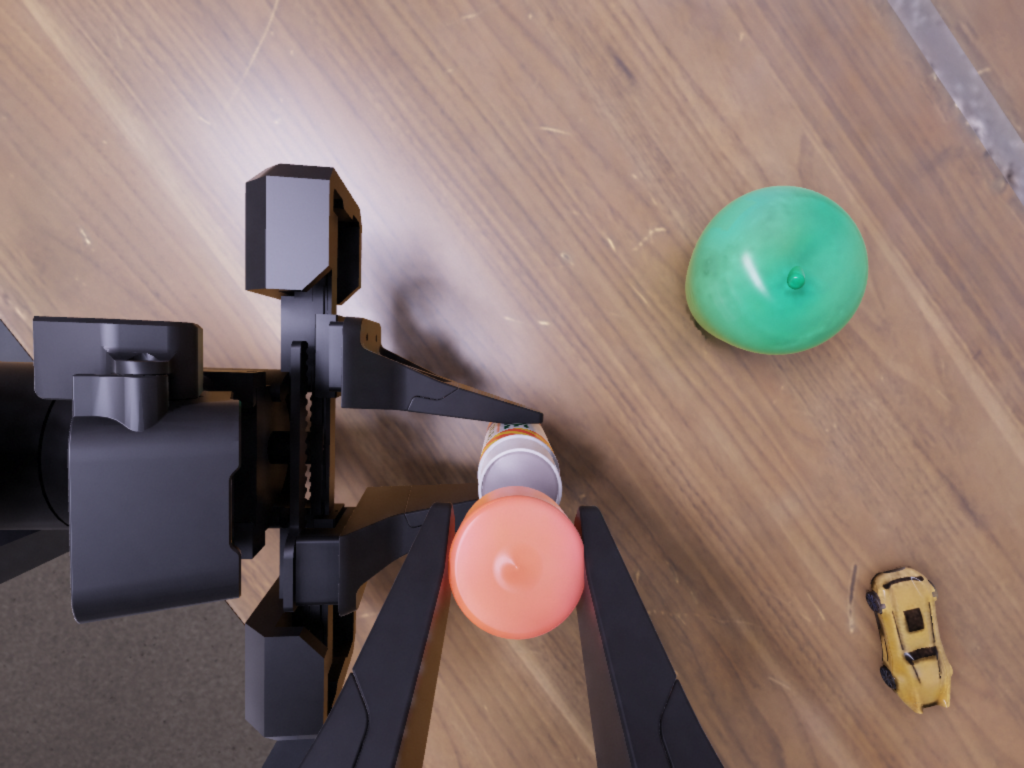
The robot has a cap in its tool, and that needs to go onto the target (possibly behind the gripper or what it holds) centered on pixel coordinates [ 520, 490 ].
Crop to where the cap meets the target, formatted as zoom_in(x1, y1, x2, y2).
zoom_in(360, 340, 650, 630)
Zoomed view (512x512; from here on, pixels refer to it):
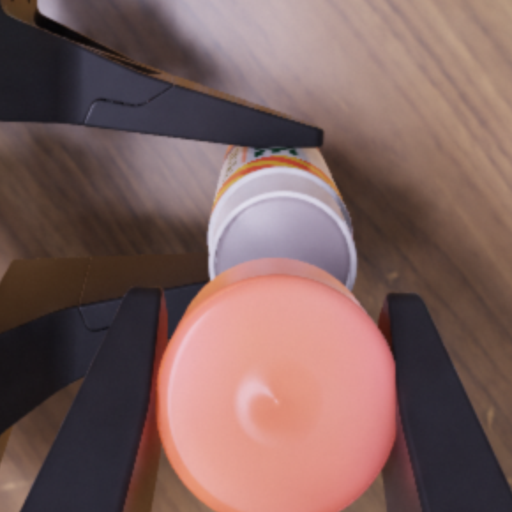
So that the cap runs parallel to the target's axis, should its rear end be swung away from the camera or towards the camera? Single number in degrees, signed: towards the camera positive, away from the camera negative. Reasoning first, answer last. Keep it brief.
Leading end at (274, 360)
20 mm back along its center line: (277, 392)
If it were straight, that would be at (278, 427)
The difference has a component of 33.2 px towards the camera
At about 8.58 px/mm, that's 33.2 / 8.58 = 3.9 mm
Its rear end leans asin(3.9 / 20) = 11° that way, so its leading end points away from the camera
Answer: -11
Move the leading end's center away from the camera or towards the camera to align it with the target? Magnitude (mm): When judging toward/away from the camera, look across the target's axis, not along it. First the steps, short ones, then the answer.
Leading end at (274, 360), target at (283, 264)
Gap along the axis ≈ 29.1 mm
Pushed straight on, it lands at (270, 294)
Its miss has a component of 28.9 px away from the camera
Scale that way ≈ 5.93 px/mm
Offset = 28.9 / 5.93 = 4.9 mm
Answer: 4.9 mm towards
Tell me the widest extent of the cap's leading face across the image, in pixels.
210
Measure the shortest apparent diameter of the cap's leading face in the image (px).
202
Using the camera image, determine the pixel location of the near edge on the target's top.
(276, 190)
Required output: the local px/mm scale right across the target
6.1
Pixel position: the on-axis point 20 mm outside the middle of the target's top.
(287, 302)
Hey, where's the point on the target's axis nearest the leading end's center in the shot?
(289, 324)
